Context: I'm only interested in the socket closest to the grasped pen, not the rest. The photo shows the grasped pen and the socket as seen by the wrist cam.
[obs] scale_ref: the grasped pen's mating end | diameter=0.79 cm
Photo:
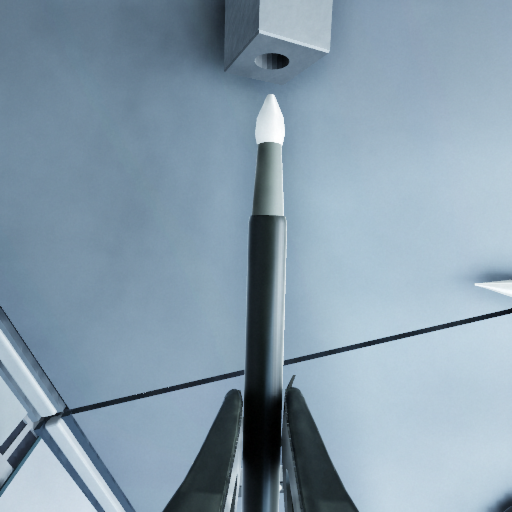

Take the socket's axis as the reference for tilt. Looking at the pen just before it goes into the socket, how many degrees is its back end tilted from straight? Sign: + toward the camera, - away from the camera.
+4°
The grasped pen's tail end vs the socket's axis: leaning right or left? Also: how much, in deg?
1° right
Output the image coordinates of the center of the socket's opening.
(271, 61)
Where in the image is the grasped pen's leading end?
(270, 95)
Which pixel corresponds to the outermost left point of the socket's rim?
(254, 61)
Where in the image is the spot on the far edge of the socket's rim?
(271, 69)
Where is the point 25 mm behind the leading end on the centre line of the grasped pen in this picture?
(268, 190)
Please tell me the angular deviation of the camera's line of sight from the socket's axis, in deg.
66
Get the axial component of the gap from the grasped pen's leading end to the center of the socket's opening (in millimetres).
8.6
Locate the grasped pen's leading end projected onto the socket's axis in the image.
(270, 96)
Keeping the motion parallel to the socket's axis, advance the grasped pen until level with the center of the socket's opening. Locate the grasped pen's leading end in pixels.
(272, 61)
